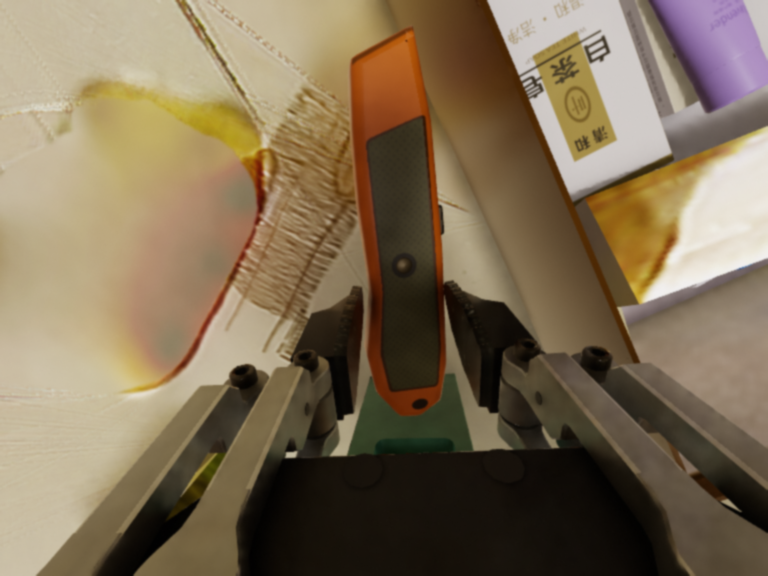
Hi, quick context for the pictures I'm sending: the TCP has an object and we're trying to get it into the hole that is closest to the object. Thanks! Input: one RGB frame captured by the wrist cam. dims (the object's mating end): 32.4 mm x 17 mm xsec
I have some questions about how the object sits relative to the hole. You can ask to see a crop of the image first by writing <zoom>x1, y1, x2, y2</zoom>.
<zoom>190, 106, 660, 576</zoom>
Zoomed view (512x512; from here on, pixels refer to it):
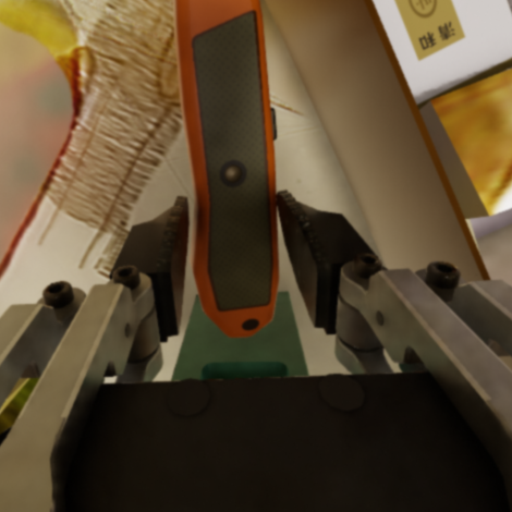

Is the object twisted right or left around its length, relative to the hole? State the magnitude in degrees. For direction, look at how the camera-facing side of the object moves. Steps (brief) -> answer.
Across its leading end, its midline runs from (227, 331) to (254, 326)
Matched to the hole, that would run from (227, 329) to (254, 328)
So it's rolled about 15° right
So: 15° right

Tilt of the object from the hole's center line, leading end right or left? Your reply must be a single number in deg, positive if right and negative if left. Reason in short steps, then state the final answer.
Leading end at (241, 329)
50 mm back along its center line: (231, 219)
If it were straight, that would be at (232, 215)
The difference has a component of 0.8 px left
At about 2.56 px/mm, that's 0.8 / 2.56 = 0.3 mm
Its tail end leans asin(0.3 / 50) = 0° that way
So: 0

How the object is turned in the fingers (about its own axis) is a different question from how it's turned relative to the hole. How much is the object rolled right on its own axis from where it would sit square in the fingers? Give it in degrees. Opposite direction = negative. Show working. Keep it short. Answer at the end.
Across its leading end, its midline runs from (227, 331) to (254, 326)
Square in the fingers, that would run from (227, 330) to (254, 328)
So it's rolled about 10° right
So: +10

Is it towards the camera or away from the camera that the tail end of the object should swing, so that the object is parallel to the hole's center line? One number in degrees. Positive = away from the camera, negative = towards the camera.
+6

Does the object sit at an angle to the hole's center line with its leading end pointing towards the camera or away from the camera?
Away

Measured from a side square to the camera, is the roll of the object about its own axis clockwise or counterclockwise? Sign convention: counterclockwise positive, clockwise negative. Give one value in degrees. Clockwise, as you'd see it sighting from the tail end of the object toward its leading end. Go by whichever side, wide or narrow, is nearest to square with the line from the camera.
+11

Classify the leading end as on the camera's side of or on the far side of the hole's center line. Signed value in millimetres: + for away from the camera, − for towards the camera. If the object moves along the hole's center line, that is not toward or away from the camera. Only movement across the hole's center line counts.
+5.8

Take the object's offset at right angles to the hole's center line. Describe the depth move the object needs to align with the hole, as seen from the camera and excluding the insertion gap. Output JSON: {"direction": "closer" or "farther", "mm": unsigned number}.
{"direction": "closer", "mm": 5.8}
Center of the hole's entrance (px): (244, 378)
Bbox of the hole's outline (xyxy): [198, 361, 290, 398]
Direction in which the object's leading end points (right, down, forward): [0.10, 0.95, 0.29]
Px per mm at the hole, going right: 2.4
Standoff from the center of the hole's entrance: 19.6 mm
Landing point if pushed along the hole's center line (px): (244, 369)
